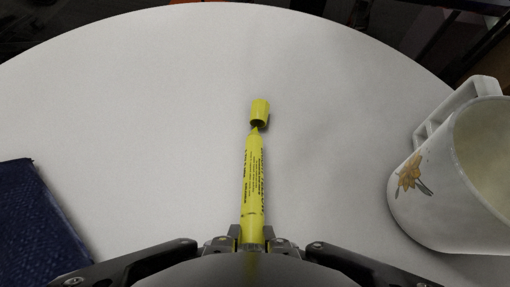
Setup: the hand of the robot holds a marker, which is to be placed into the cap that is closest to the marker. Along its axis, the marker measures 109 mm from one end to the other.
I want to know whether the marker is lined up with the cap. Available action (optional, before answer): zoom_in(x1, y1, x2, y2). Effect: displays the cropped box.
zoom_in(200, 100, 300, 200)
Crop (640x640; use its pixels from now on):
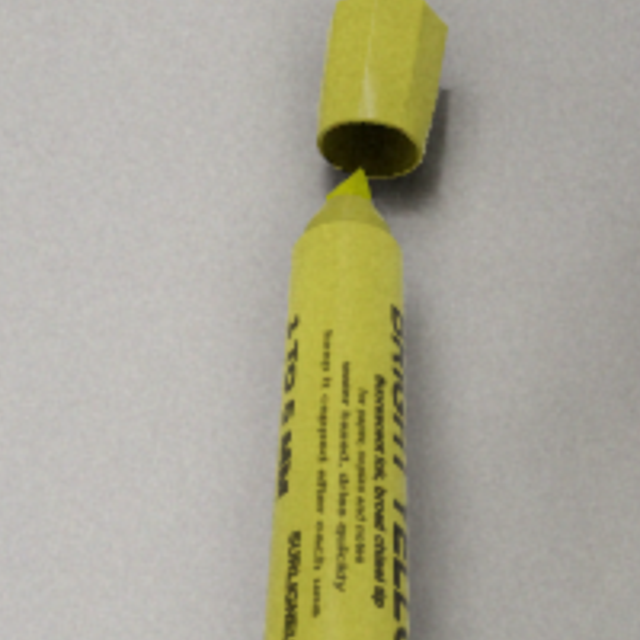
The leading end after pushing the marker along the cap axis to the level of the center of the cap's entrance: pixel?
(356, 149)
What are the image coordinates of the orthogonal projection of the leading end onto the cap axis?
(365, 175)
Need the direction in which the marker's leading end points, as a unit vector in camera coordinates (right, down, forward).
[0.02, -0.77, 0.64]
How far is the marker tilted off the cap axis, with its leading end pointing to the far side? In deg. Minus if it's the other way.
11
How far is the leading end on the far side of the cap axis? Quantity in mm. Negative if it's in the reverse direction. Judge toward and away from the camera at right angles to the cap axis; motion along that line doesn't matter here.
0.3
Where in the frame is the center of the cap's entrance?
(369, 150)
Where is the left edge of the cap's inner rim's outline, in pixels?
(320, 142)
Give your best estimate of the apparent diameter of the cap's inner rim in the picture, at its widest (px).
97
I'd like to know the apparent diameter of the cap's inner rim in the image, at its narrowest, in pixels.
53
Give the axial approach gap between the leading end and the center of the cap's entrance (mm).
4.5
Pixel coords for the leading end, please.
(352, 174)
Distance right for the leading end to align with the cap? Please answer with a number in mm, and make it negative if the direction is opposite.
2.0
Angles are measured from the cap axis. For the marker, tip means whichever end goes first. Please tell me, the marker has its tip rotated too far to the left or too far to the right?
Too far to the left.
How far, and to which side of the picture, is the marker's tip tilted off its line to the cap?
5° to the left
